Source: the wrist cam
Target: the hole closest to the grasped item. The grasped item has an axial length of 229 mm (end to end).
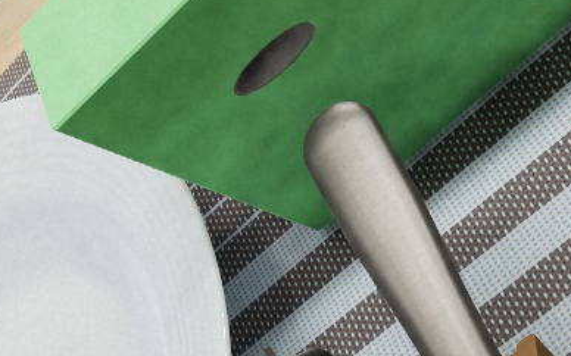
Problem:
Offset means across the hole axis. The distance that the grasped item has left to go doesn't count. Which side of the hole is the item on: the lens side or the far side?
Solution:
the far side
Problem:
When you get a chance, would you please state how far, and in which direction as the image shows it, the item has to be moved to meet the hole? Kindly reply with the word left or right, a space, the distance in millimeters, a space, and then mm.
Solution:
left 4.5 mm
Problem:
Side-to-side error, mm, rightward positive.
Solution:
4.5 mm
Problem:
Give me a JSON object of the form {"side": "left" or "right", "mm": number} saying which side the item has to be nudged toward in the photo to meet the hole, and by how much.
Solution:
{"side": "left", "mm": 4.5}
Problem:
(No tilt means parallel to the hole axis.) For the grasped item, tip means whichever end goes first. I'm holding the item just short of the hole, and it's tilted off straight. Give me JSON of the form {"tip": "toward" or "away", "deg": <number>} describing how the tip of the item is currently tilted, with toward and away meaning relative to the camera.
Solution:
{"tip": "toward", "deg": 8}
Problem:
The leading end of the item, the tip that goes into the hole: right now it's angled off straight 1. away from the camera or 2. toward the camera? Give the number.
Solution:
2
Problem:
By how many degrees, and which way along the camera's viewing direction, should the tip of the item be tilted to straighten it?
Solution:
8° away from the camera
